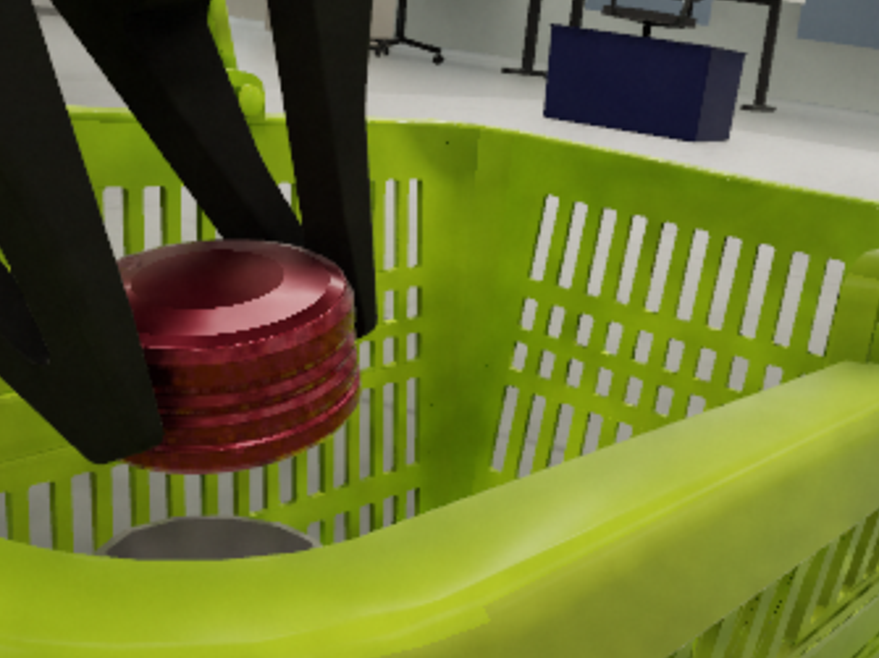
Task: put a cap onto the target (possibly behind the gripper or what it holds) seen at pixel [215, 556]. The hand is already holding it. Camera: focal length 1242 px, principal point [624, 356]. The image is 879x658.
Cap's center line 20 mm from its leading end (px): [208, 278]
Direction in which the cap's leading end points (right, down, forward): [-0.03, 0.89, 0.46]
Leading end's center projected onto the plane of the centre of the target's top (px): [214, 555]
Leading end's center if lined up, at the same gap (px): [226, 407]
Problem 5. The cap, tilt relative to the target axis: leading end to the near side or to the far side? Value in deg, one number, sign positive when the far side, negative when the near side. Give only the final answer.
+12
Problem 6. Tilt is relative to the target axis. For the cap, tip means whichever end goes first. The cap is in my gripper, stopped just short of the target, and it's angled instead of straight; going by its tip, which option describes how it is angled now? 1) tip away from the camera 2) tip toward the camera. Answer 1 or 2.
1
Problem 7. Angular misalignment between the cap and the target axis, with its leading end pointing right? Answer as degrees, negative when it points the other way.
+10
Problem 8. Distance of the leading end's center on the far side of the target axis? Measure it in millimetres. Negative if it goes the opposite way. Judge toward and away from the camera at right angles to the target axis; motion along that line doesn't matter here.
+0.4
